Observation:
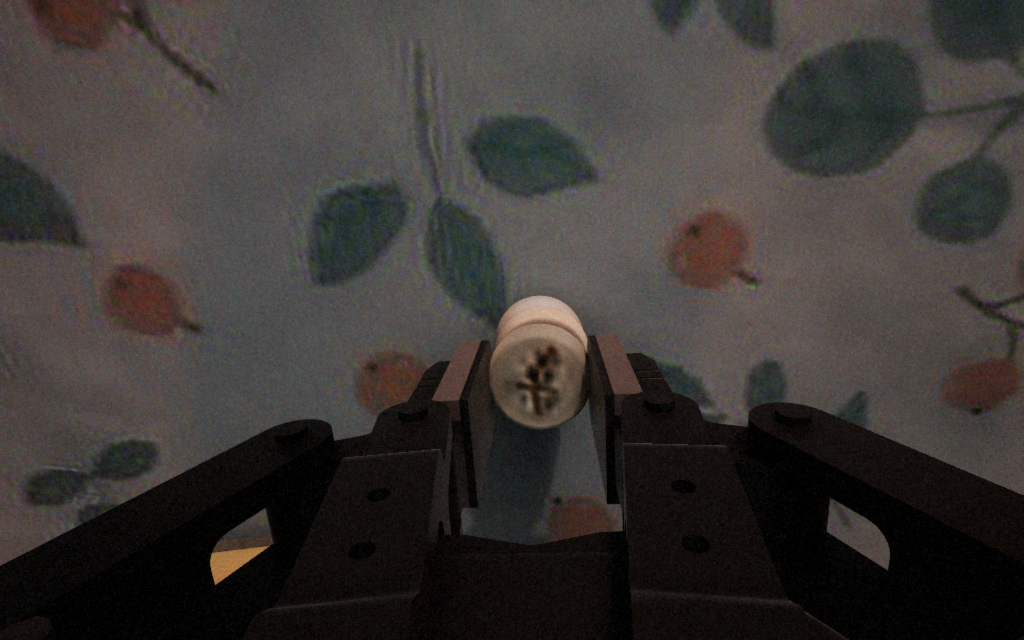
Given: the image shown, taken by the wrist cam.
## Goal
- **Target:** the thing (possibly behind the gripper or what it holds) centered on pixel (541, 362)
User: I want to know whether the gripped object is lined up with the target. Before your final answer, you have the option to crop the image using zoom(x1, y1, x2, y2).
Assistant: zoom(490, 280, 660, 450)
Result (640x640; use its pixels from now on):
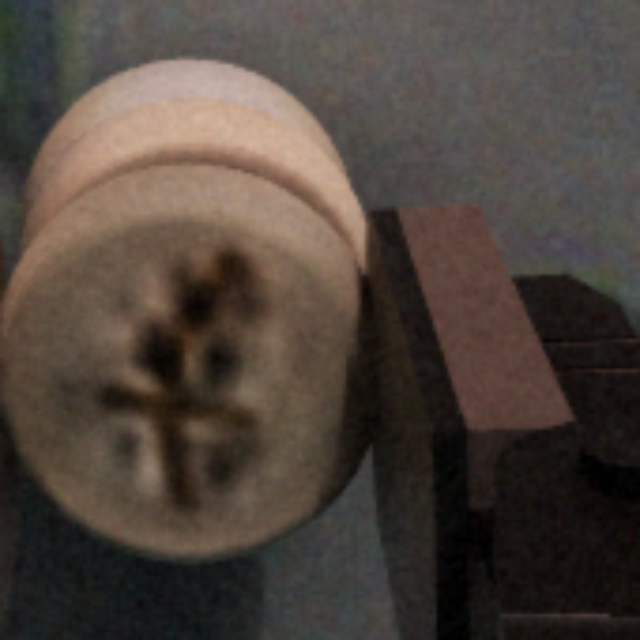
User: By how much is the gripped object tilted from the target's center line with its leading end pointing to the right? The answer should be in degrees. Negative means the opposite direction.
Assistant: 1
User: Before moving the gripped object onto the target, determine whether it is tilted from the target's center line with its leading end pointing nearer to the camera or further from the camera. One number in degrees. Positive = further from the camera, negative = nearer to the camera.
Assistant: 8
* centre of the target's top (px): (195, 309)
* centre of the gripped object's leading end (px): (189, 336)
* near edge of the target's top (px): (195, 142)
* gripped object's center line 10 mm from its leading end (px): (186, 388)
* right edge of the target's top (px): (373, 310)
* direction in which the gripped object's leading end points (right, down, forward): [0.07, -0.23, 0.97]
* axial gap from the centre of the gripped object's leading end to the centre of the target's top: 3.8 mm
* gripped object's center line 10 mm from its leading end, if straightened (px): (189, 408)
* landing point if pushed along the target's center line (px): (189, 311)
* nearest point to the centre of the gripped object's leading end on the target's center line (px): (195, 334)
